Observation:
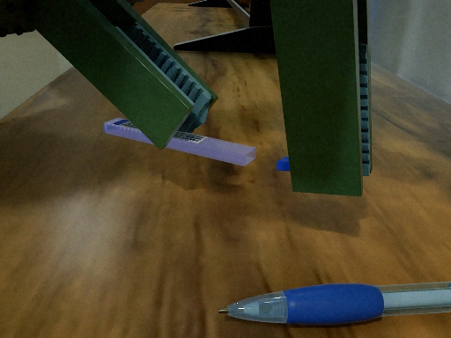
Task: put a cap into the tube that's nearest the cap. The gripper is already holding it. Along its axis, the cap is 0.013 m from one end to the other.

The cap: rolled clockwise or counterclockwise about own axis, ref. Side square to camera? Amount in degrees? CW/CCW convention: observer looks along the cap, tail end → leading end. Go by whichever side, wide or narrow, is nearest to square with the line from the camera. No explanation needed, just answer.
Counterclockwise, 15 deg
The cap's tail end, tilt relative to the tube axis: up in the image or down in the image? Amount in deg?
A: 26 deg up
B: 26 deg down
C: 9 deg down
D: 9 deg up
D
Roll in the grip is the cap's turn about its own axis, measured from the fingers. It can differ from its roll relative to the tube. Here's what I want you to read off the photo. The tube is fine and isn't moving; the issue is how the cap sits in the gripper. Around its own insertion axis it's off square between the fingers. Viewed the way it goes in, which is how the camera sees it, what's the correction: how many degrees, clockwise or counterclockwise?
10 degrees counterclockwise
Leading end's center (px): (280, 163)
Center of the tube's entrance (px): (250, 156)
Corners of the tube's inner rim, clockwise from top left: (245, 156), (256, 148), (255, 157), (245, 165)
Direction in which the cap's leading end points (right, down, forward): [-0.89, -0.06, 0.44]
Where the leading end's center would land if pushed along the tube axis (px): (250, 156)
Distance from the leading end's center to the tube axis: 0.02 cm
